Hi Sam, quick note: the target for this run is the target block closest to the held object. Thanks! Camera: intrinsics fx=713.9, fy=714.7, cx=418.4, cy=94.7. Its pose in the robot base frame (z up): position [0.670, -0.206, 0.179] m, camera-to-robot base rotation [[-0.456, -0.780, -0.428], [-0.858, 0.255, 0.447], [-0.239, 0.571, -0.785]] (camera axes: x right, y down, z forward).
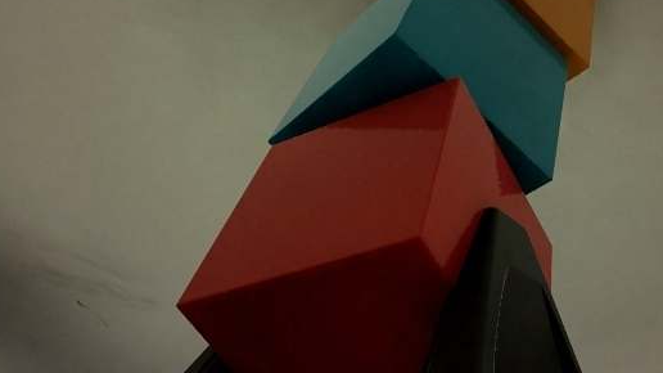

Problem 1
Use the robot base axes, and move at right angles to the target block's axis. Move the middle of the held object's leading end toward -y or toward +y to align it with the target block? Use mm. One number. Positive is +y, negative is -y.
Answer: 0.3

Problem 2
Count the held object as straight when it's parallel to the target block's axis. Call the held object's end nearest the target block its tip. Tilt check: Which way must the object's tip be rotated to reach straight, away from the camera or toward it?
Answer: The tip must be rotated 5.6° toward the camera.

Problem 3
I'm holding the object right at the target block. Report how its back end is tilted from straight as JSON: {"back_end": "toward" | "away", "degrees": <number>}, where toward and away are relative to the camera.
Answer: {"back_end": "toward", "degrees": 5.6}

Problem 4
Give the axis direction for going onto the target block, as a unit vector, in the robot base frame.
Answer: [0.00, 0.00, -1.00]

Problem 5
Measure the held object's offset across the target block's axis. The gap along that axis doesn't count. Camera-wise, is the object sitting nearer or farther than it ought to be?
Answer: farther

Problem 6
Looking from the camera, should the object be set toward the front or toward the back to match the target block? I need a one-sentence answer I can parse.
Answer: It should be set toward the front.

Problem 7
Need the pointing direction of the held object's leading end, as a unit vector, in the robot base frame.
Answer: [-0.04, 0.10, -0.99]

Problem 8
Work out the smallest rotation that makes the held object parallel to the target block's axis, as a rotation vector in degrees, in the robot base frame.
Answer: [-6, -2, 0]

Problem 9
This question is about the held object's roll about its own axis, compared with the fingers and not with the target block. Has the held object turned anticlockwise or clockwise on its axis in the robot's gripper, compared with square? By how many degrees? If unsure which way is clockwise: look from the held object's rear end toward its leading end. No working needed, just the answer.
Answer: Clockwise, 2.3 degrees

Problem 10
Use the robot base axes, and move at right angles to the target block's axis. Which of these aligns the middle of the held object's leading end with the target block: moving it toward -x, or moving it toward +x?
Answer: +x

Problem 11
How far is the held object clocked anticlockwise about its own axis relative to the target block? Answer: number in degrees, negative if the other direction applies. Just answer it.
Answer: -18.3

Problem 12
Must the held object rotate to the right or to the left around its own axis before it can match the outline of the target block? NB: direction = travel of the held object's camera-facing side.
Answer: Left

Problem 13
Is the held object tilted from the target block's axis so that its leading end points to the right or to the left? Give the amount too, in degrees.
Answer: Left, 2.5 degrees

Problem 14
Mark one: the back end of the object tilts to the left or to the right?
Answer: right
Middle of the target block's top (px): [403, 160]
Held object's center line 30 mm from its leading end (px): [377, 319]
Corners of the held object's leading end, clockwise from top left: [271, 145], [460, 74], [552, 245], [374, 291]
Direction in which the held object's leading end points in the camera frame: [0.17, -0.51, 0.84]
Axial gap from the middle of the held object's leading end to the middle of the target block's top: 4.0 mm
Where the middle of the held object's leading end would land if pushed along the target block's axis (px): [417, 181]
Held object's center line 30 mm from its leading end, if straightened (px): [365, 327]
